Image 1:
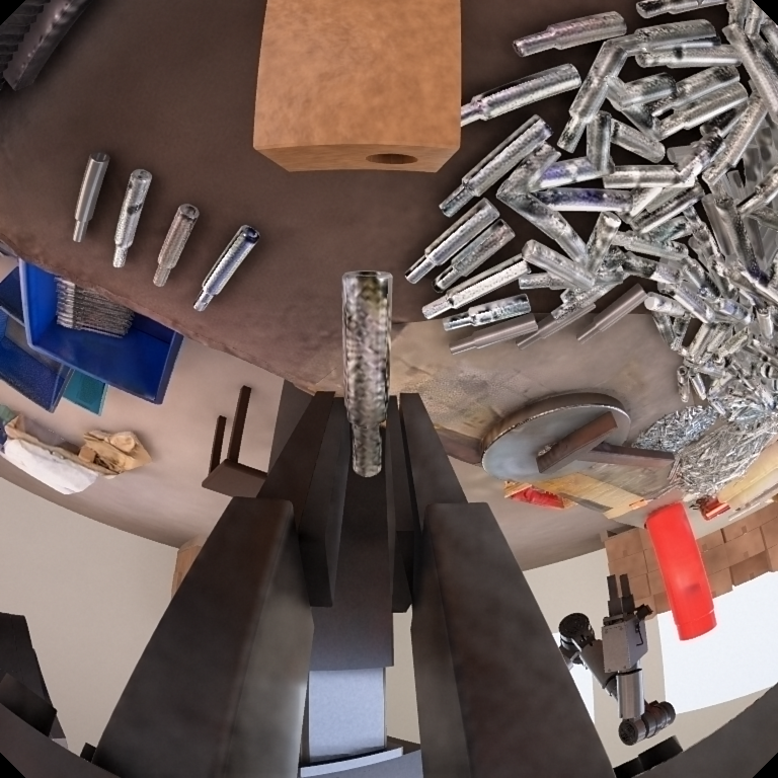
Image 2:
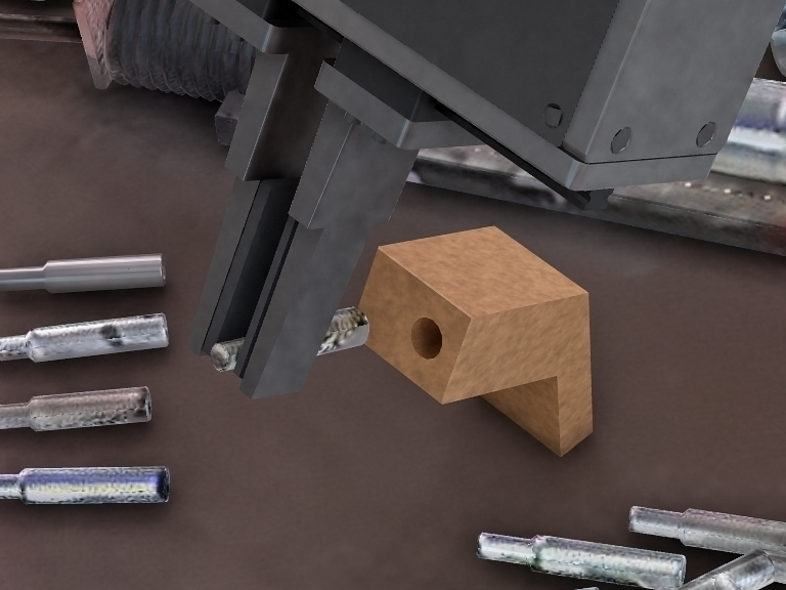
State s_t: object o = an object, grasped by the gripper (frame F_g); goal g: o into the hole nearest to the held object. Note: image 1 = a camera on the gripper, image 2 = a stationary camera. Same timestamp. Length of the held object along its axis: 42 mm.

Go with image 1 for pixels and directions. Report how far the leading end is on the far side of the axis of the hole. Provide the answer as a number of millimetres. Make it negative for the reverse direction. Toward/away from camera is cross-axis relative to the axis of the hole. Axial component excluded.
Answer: -4.7

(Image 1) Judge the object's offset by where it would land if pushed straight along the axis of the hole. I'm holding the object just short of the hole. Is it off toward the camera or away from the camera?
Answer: It's off toward the camera.

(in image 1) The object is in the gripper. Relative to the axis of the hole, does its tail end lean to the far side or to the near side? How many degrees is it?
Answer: 1 degree to the far side
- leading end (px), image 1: [367, 273]
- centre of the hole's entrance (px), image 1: [391, 159]
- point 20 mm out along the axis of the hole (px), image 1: [388, 262]
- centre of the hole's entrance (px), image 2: [426, 338]
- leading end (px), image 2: [356, 326]
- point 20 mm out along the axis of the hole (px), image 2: [366, 351]
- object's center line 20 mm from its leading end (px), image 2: [292, 340]
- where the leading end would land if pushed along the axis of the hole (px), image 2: [421, 312]
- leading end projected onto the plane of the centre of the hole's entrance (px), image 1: [370, 153]
